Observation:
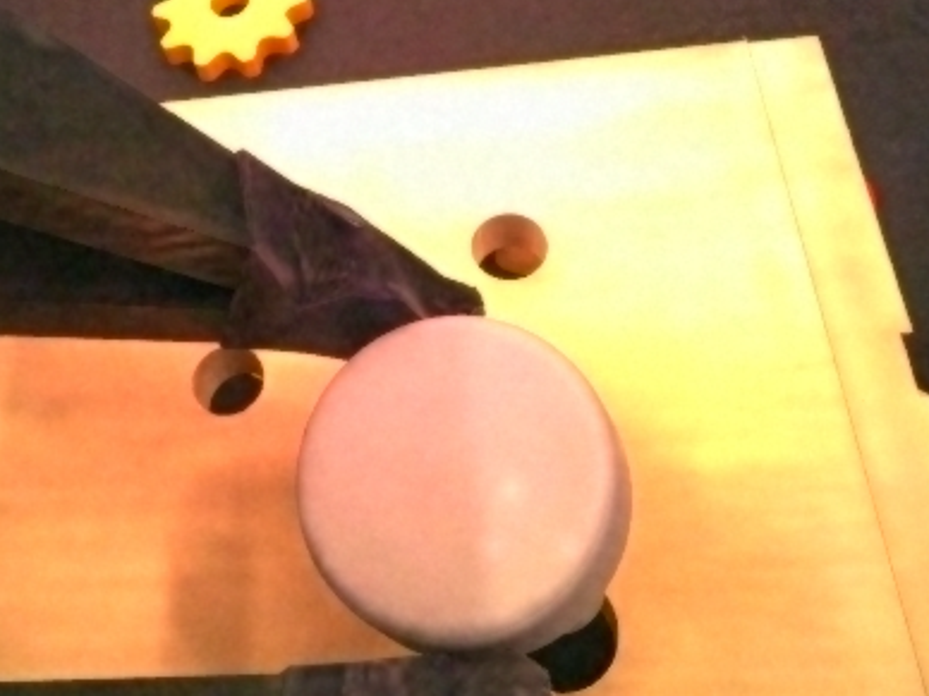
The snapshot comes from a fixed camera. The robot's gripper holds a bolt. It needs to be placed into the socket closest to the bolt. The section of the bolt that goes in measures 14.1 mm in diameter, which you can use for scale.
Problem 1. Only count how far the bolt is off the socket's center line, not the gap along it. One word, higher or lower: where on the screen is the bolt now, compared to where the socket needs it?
higher
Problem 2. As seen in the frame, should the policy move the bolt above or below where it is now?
Below
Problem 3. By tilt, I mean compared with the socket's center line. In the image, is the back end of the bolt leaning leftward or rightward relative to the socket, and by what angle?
Leftward, 11°
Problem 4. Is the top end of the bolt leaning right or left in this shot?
Left.
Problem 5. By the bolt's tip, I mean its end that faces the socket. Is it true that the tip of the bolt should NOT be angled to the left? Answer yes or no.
no
